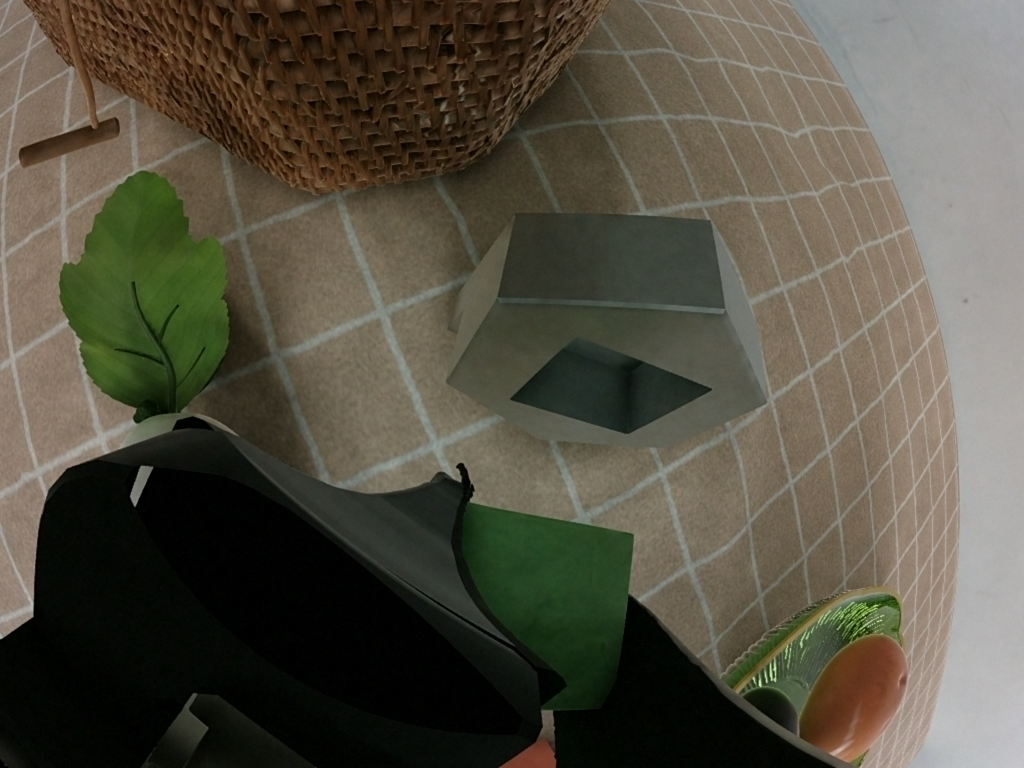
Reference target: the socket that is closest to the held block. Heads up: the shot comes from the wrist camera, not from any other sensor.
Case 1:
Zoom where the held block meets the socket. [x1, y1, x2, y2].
[300, 240, 810, 750]
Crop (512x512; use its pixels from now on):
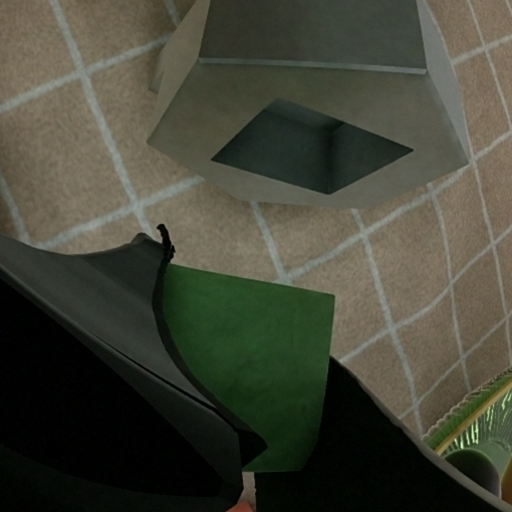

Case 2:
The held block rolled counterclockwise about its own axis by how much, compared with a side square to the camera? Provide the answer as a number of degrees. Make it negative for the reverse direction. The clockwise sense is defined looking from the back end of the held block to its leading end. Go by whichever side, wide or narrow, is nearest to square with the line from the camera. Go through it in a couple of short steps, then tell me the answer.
Across its leading end, its midline runs from (133, 265) to (291, 297)
Square to the camera, that would run from (132, 270) to (301, 294)
So it's rolled about 20° clockwise
=> -20

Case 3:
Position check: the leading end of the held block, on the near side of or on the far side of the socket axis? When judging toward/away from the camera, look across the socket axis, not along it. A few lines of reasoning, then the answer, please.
Leading end at (217, 284), socket at (307, 155)
Gap along the axis ≈ 33.5 mm
Pushed straight in, it lands at (238, 137)
Its miss has a component of 11.1 px to the near side
Scale that way ≈ 1.97 px/mm
Offset = 11.1 / 1.97 = 5.6 mm
=> near side

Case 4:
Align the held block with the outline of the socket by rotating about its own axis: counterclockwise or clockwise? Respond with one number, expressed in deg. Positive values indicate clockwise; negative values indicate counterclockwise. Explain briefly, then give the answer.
Across its leading end, its midline runs from (133, 265) to (291, 297)
Matched to the socket, that would run from (133, 265) to (291, 297)
So it's rolled about 0°
=> 0
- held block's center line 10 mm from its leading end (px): (209, 332)
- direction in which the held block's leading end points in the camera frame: [0.15, -0.89, 0.44]
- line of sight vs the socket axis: 64°
